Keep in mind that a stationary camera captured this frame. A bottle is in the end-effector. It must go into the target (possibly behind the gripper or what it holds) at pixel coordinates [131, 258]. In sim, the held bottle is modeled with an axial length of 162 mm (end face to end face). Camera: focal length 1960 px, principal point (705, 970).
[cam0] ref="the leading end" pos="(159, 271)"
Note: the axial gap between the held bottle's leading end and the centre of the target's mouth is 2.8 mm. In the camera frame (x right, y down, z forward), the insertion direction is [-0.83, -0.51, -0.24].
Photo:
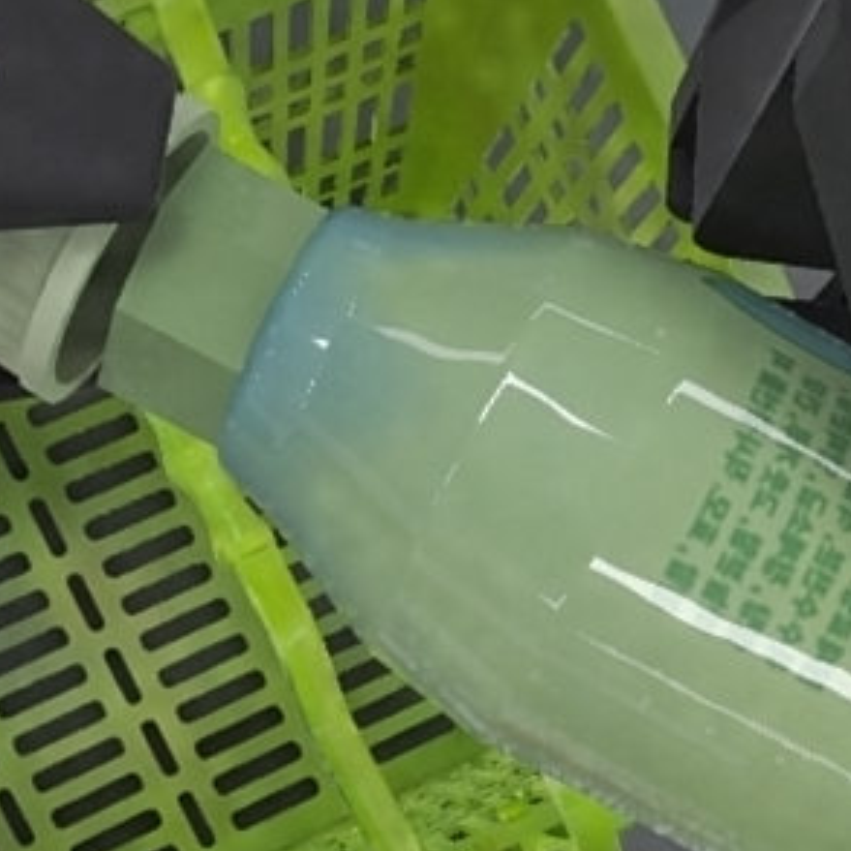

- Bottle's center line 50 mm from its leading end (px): (612, 520)
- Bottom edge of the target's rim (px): (57, 385)
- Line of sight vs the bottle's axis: 80°
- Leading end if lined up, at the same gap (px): (156, 275)
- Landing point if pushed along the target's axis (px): (134, 254)
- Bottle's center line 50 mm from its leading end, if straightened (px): (589, 559)
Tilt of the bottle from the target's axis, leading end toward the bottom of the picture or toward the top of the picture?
Down
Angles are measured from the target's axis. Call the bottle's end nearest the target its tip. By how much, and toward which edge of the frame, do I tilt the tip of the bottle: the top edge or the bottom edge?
5° toward the top edge
